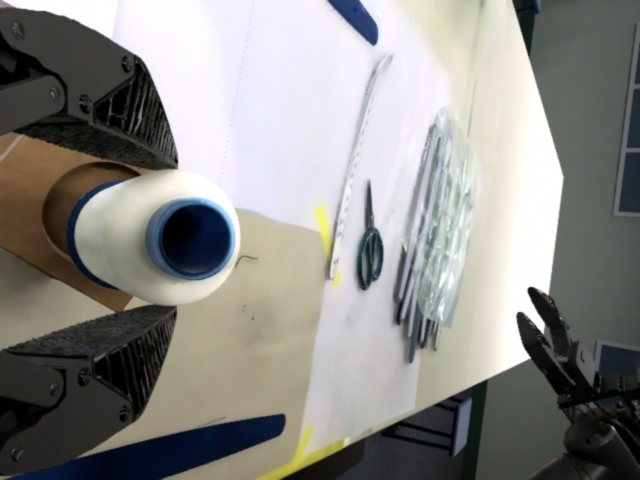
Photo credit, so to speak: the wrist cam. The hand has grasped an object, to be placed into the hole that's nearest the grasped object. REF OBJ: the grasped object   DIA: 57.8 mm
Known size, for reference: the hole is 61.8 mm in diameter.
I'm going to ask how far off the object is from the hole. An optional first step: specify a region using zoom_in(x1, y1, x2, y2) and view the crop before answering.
zoom_in(0, 80, 330, 410)
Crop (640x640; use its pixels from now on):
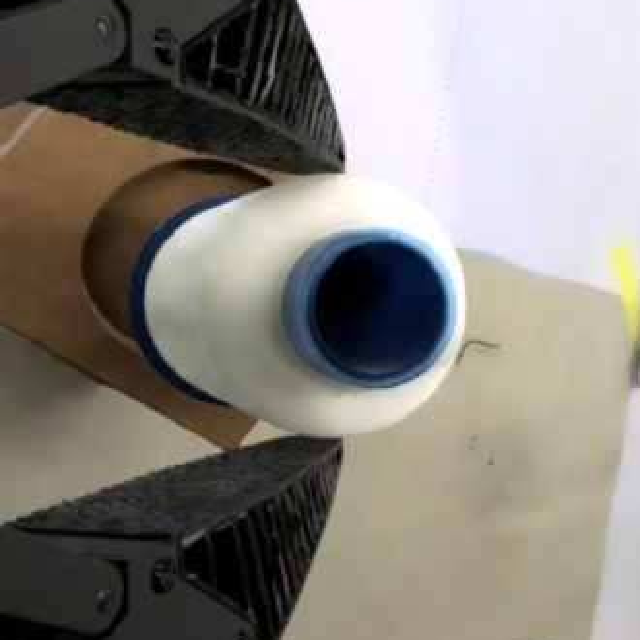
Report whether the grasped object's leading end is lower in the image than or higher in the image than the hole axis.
Lower
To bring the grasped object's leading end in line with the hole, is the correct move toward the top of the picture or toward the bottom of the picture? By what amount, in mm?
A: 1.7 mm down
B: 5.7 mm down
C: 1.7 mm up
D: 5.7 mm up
D
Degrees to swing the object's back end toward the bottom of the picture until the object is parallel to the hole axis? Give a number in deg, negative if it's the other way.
13
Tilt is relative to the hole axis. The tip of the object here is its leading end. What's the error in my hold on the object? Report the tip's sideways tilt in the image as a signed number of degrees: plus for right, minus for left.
-3°
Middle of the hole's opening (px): x=204, y=265
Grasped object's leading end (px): x=246, y=301
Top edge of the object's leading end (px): x=228, y=195
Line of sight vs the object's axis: 11°
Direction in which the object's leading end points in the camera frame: [-0.54, -0.01, 0.84]
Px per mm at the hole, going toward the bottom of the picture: 3.4
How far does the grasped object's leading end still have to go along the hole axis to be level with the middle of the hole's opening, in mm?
Hard to tell from nearly end-on: probably 20 to 51 mm. A look from the side would settle it.
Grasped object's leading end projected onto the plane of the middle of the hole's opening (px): x=231, y=281
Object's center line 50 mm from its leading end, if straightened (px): x=286, y=352
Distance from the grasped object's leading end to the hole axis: 8.8 mm
